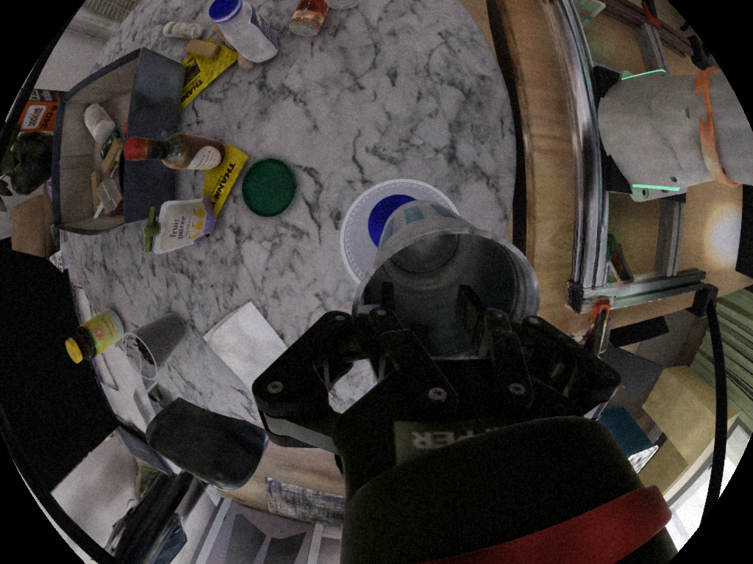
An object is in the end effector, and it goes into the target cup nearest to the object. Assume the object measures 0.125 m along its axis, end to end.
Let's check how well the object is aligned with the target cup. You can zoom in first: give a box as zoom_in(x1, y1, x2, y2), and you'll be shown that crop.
zoom_in(300, 100, 570, 370)
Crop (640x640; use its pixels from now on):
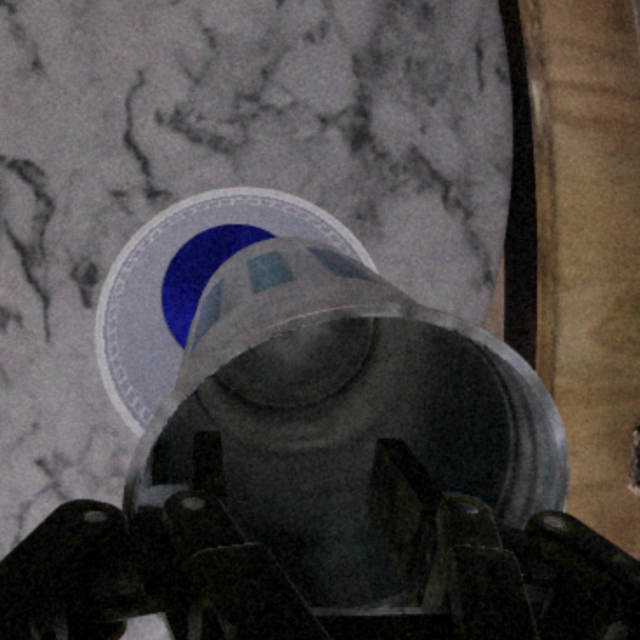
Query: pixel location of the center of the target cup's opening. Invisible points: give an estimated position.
(245, 339)
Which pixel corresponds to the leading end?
(287, 324)
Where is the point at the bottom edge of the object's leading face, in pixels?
(282, 403)
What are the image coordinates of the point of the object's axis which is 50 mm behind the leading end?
(308, 382)
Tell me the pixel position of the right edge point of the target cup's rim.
(386, 342)
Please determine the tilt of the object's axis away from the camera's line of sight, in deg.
22°
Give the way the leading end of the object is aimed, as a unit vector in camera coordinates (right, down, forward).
[0.02, -0.49, 0.87]
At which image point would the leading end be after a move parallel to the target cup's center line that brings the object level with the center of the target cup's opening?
(285, 320)
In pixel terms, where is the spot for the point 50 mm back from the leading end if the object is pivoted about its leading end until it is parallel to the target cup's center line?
(305, 351)
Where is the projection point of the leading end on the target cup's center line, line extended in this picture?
(246, 343)
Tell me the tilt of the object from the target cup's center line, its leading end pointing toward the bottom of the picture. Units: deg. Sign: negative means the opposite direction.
-11
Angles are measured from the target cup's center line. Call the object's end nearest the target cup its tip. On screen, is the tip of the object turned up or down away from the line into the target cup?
up
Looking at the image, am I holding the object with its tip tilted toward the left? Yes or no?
Yes
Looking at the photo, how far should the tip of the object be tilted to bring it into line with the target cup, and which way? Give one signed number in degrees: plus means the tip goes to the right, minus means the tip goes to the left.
2°
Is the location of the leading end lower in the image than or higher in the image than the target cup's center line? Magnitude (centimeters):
higher, 0.75 cm
